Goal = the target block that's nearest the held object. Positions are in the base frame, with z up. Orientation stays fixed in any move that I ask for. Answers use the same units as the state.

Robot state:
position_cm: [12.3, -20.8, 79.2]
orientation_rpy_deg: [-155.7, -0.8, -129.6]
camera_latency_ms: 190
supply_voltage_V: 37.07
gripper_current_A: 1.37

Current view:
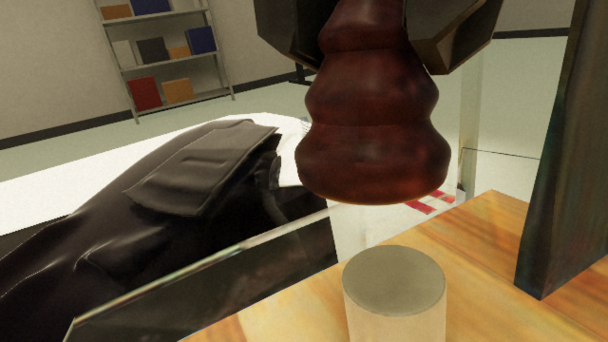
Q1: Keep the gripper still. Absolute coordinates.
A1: [12.3, -20.8, 79.2]
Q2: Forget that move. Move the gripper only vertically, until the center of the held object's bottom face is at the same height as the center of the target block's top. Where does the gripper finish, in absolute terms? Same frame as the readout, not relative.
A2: [12.3, -20.8, 76.0]
